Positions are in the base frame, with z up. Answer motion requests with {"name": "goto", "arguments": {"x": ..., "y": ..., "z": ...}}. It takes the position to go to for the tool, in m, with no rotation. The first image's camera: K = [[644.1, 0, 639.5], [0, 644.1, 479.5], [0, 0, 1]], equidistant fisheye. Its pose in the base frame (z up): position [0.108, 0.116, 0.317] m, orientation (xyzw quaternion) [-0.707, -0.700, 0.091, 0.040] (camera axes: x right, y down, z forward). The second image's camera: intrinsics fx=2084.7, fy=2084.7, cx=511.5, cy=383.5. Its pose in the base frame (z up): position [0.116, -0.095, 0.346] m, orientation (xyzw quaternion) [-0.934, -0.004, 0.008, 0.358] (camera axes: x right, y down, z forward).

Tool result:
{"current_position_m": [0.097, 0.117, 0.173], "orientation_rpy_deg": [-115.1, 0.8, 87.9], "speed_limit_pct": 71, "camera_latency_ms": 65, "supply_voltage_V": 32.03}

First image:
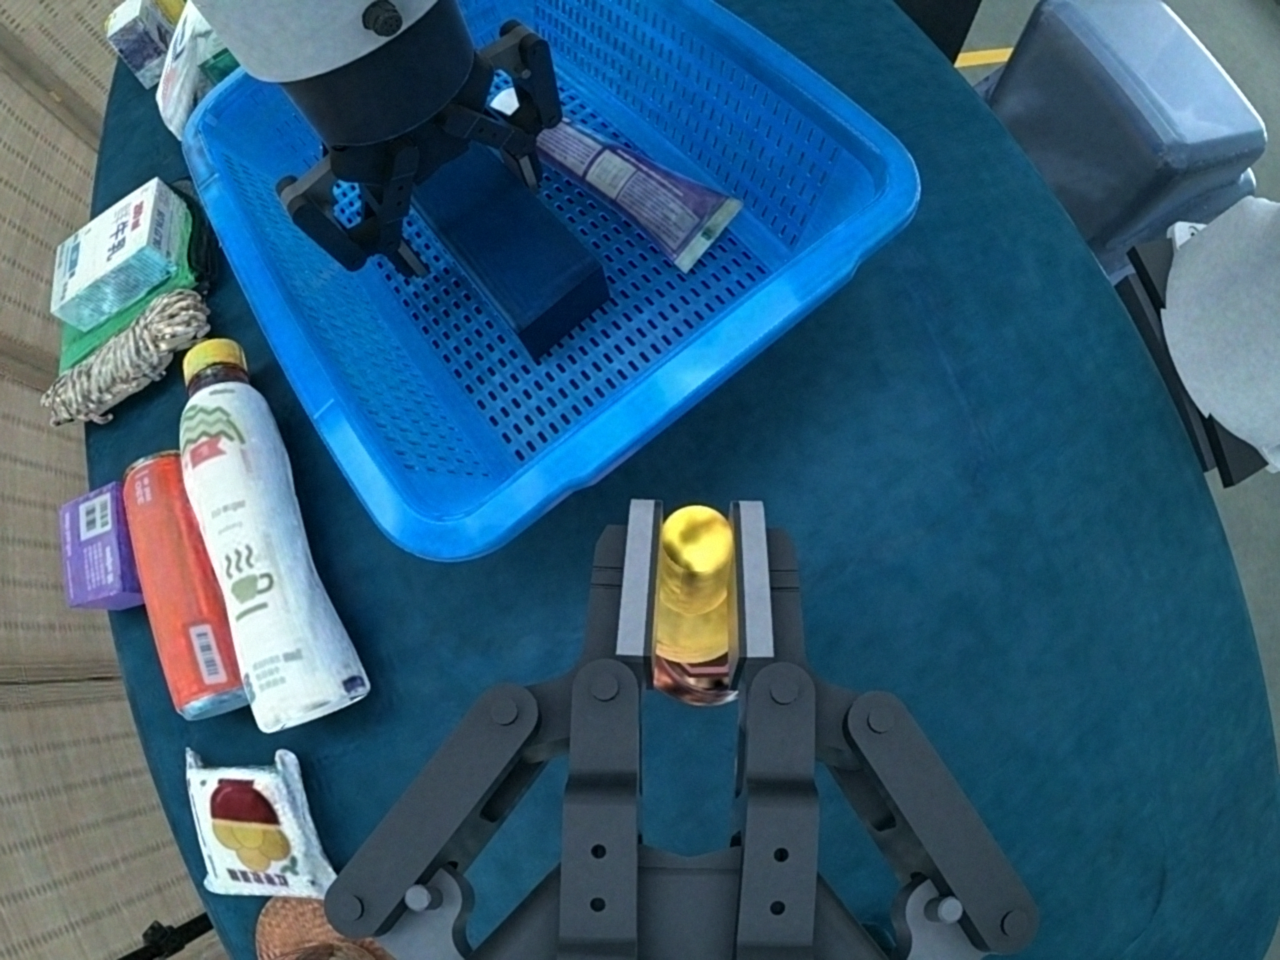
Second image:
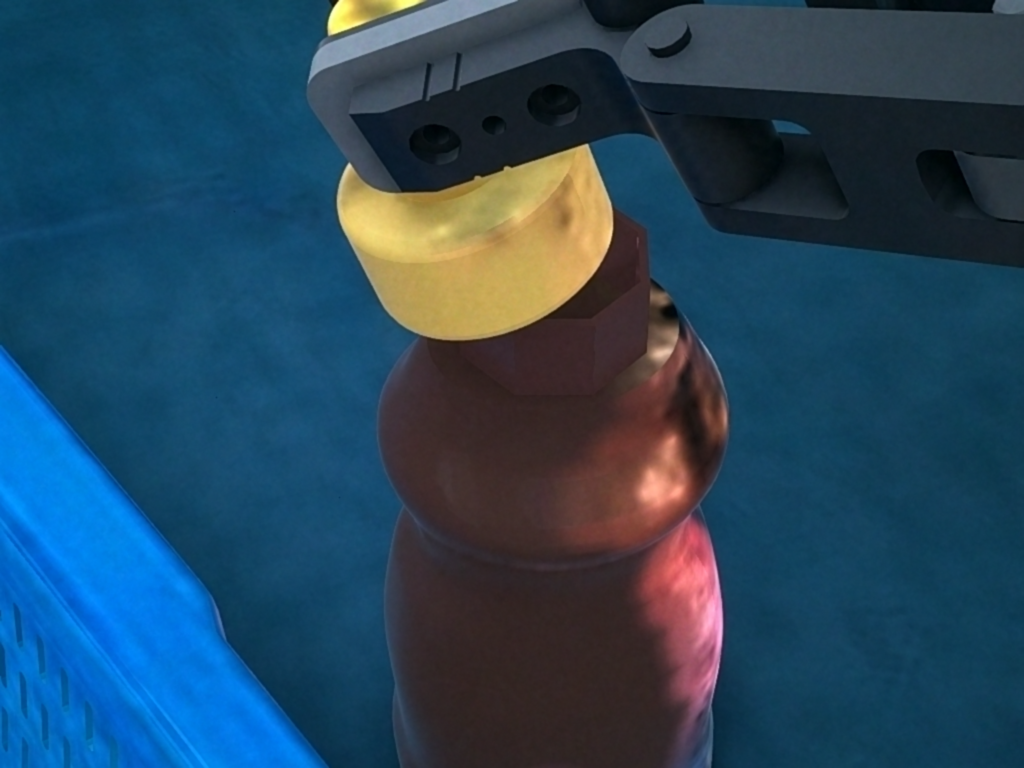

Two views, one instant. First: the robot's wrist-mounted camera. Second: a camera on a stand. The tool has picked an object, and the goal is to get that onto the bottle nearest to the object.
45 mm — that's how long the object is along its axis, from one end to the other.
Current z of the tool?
0.173
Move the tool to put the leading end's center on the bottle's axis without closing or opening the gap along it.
{"name": "goto", "arguments": {"x": 0.105, "y": 0.122, "z": 0.173}}
